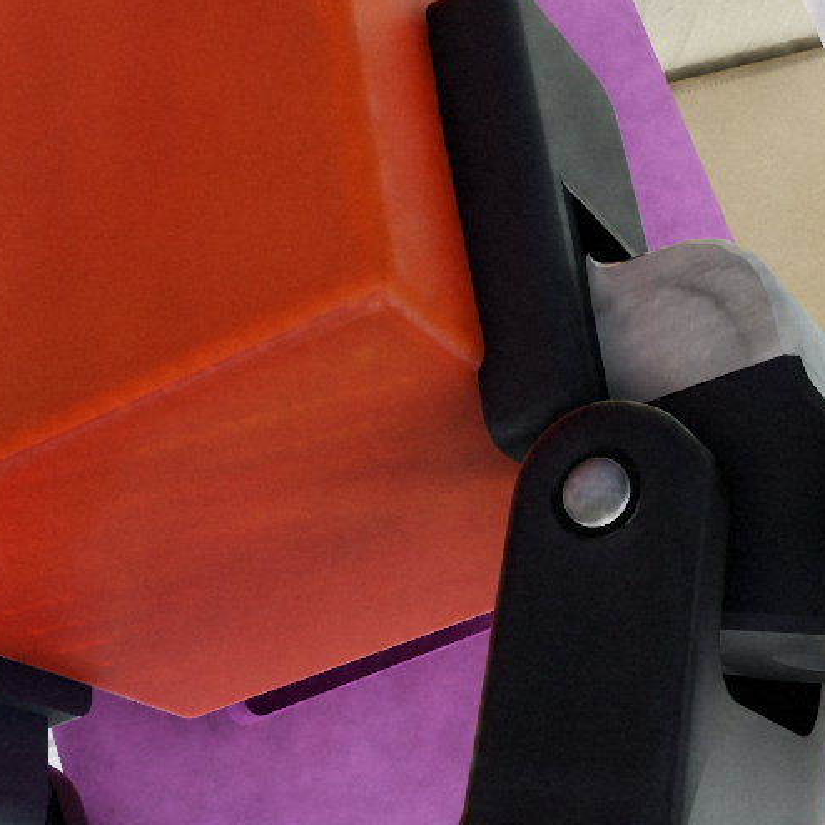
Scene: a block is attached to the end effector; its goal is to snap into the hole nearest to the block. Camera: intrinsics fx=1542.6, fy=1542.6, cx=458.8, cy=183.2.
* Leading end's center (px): (395, 379)
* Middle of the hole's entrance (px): (397, 394)
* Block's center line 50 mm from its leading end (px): (39, 132)
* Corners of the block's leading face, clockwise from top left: (171, 260), (580, 66), (703, 545), (193, 724)
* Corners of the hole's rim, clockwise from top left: (87, 246), (539, 102), (716, 547), (233, 729)
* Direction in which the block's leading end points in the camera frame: [0.49, 0.45, 0.75]
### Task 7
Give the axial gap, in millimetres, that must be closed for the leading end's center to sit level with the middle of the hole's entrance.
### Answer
Hard to tell when looking along the axis: roughly 12 to 30 mm. A side view would settle it.
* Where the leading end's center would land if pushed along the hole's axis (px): (389, 414)
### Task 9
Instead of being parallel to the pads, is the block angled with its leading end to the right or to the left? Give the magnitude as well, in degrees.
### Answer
0 degrees
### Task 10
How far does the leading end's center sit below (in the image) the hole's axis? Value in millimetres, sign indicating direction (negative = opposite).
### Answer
+2
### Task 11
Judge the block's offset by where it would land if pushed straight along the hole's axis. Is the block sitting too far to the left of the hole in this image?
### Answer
Yes
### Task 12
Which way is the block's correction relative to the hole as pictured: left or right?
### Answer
Right
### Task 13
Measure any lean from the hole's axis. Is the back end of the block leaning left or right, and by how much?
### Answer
Left, 33°
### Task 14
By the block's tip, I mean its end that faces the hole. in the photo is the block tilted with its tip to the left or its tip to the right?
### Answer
right
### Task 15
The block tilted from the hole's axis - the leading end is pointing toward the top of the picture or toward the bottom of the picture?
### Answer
Down
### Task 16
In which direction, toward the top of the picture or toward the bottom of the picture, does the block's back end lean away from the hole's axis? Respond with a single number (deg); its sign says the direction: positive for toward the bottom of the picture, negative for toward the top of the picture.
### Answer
-12
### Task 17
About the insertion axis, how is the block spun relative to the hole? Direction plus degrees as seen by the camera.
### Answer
CW 7°
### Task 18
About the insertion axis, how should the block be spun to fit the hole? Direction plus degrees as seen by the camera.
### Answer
CCW 7°
